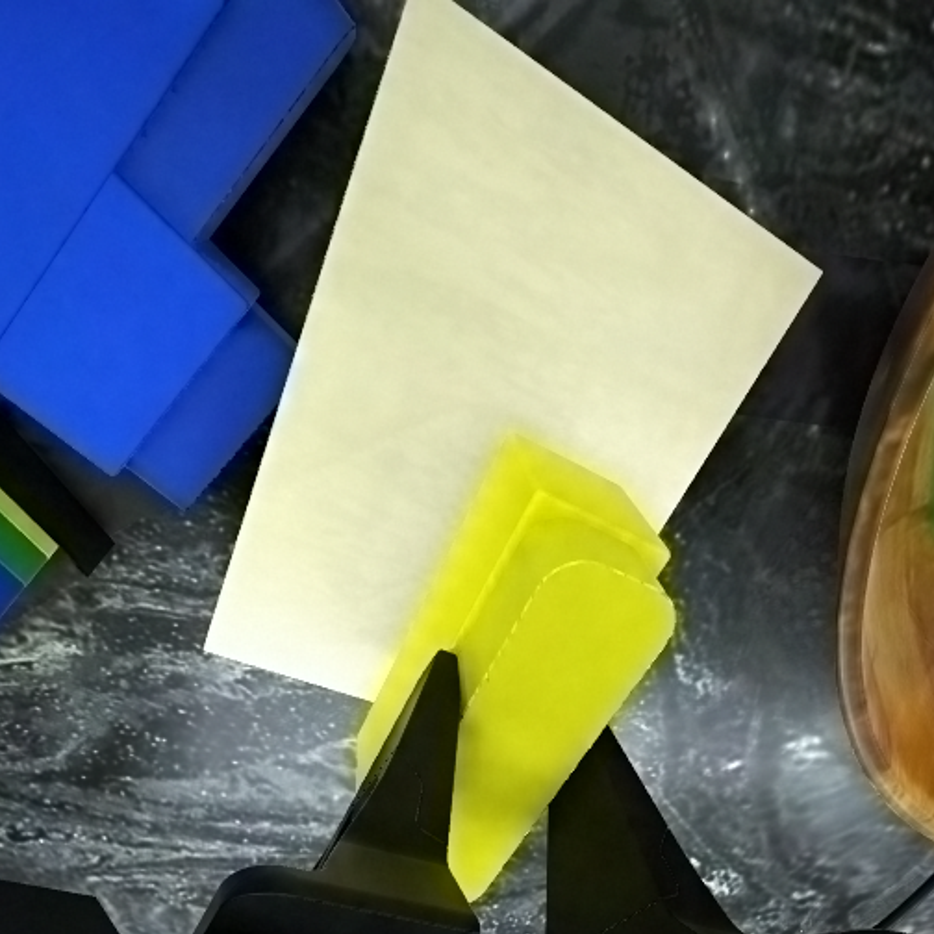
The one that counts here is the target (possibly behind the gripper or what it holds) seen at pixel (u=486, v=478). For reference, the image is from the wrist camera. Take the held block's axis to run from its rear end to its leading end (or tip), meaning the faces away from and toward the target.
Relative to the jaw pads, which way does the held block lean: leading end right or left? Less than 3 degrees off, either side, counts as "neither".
neither
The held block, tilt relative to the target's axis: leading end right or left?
Right
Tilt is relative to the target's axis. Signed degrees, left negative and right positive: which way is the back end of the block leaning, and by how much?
-3.0°
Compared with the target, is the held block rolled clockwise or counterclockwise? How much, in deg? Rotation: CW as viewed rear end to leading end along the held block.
Clockwise, 0.4 degrees
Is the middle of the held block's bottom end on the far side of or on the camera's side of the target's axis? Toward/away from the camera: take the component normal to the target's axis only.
Far side
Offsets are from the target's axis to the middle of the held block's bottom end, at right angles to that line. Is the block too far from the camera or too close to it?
Too far from the camera, by 26.5 mm.
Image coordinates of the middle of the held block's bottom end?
[477, 623]
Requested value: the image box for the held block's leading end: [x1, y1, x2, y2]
[357, 429, 624, 765]
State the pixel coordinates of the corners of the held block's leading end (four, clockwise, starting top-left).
[509, 429], [624, 487], [454, 765], [357, 735]
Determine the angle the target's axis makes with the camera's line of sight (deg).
20.2 degrees
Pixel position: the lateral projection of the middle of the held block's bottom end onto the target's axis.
[502, 512]
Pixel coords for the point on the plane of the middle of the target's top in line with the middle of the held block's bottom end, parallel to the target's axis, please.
[464, 581]
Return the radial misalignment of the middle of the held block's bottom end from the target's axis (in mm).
31.0 mm
